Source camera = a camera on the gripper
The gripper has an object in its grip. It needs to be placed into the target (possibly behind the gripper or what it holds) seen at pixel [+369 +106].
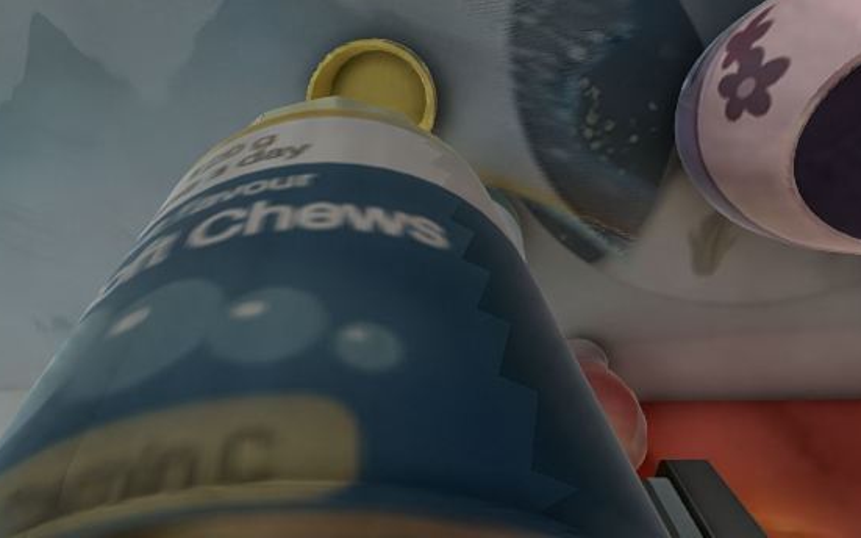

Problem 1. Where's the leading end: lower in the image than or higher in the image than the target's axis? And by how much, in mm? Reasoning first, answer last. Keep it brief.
Leading end at (333, 219), target at (369, 106)
Gap along the axis ≈ 151.3 mm
Pushed straight in, it lands at (416, 101)
Its miss has a component of 6.6 px toward the top of the picture
Scale that way ≈ 2.16 px/mm
Offset = 6.6 / 2.16 = 3.1 mm
Answer: 3.1 mm higher

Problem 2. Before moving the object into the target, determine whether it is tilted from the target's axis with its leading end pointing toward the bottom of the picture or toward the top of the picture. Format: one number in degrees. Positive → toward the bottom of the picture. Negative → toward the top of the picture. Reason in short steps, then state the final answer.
Leading end at (333, 219)
50 mm back along its center line: (327, 393)
If it were straight, that would be at (238, 354)
The difference has a component of 36.9 px toward the bottom of the picture
At about 6.61 px/mm, that's 36.9 / 6.61 = 5.6 mm
Its tail end leans asin(5.6 / 50) = 6° that way, so its leading end points toward the top of the picture
Answer: -6

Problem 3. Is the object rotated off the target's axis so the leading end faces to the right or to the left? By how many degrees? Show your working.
Leading end at (333, 219)
50 mm back along its center line: (327, 393)
If it were straight, that would be at (238, 354)
The difference has a component of 83.6 px to the right
At about 7.32 px/mm, that's 83.6 / 7.32 = 11.4 mm
Its tail end leans asin(11.4 / 50) = 13° that way, so its leading end points to the left
Answer: 13° left

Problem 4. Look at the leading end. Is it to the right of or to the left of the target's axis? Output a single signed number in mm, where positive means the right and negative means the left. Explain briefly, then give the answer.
Leading end at (333, 219), target at (369, 106)
Gap along the axis ≈ 151.3 mm
Pushed straight in, it lands at (416, 101)
Its miss has a component of 46.9 px to the right
Scale that way ≈ 2.16 px/mm
Offset = 46.9 / 2.16 = 21.7 mm
Answer: +21.7
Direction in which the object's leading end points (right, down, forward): [-0.06, -0.37, 0.93]
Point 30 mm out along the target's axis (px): (355, 119)
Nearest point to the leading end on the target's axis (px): (237, 226)
